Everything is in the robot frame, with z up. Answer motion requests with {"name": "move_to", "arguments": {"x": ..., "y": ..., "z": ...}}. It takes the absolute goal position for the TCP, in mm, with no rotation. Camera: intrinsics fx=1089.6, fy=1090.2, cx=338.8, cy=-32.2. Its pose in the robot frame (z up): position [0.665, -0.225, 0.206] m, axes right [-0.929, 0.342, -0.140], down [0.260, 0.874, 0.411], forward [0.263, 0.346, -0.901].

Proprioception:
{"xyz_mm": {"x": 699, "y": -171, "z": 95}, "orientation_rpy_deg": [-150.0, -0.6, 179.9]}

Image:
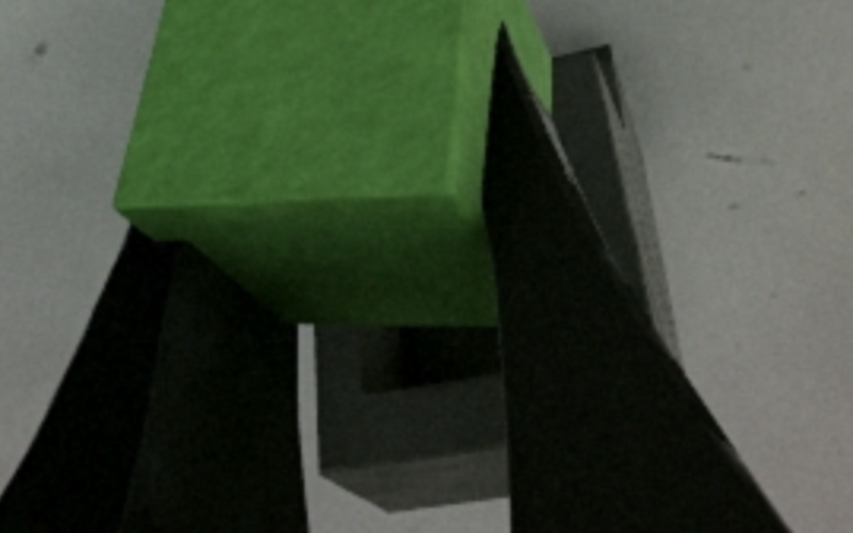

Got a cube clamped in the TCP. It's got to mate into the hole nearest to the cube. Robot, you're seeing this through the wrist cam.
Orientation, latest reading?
[-150.0, -0.6, 179.9]
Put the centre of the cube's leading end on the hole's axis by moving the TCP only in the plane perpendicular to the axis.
{"name": "move_to", "arguments": {"x": 702, "y": -174, "z": 90}}
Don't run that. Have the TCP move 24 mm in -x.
{"name": "move_to", "arguments": {"x": 675, "y": -171, "z": 95}}
